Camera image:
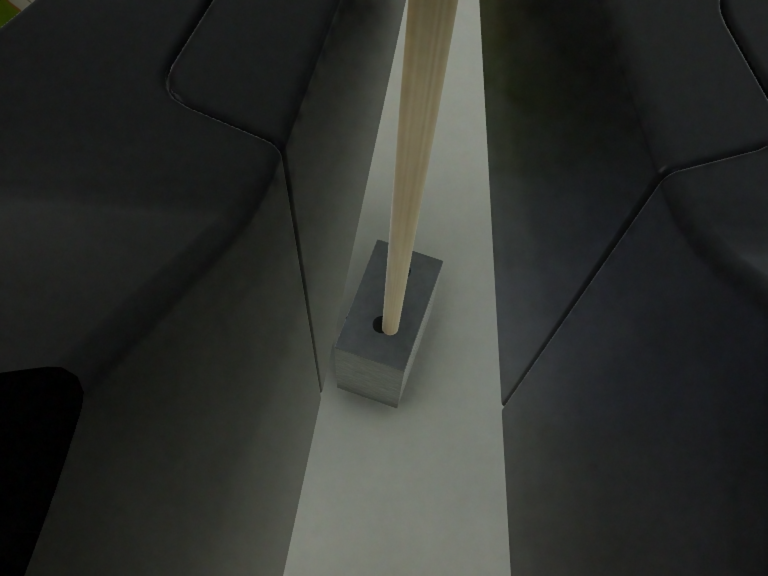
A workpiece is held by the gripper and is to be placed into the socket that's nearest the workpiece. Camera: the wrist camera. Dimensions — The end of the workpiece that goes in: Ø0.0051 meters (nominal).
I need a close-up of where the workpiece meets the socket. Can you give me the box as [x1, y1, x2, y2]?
[320, 290, 420, 390]
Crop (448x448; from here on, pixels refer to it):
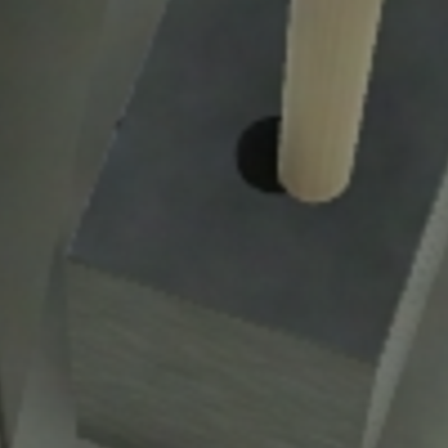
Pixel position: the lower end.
x=314, y=169
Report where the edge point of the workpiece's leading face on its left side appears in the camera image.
x=277, y=165
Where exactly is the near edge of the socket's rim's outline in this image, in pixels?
x=272, y=194
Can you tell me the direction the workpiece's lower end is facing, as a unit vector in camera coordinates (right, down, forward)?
[-0.03, 0.30, 0.95]
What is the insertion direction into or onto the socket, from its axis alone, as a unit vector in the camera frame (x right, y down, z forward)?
[-0.03, 0.39, 0.92]
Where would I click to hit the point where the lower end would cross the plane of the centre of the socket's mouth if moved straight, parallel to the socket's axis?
x=308, y=214
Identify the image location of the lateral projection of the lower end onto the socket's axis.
x=280, y=108
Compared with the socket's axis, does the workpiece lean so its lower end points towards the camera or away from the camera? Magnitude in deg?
Away, 5.9°
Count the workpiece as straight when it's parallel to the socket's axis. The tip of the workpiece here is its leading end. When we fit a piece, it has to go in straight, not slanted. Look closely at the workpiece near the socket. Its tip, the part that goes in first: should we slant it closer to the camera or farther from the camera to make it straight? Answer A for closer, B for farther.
A
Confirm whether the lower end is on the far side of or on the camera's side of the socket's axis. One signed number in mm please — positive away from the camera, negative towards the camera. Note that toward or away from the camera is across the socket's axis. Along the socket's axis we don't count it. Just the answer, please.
-4
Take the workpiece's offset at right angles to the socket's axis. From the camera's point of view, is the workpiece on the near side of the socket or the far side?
The near side.
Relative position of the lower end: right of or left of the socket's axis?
Right
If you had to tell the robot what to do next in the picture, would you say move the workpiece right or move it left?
I'd say move it left.
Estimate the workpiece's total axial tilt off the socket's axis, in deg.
5.9°
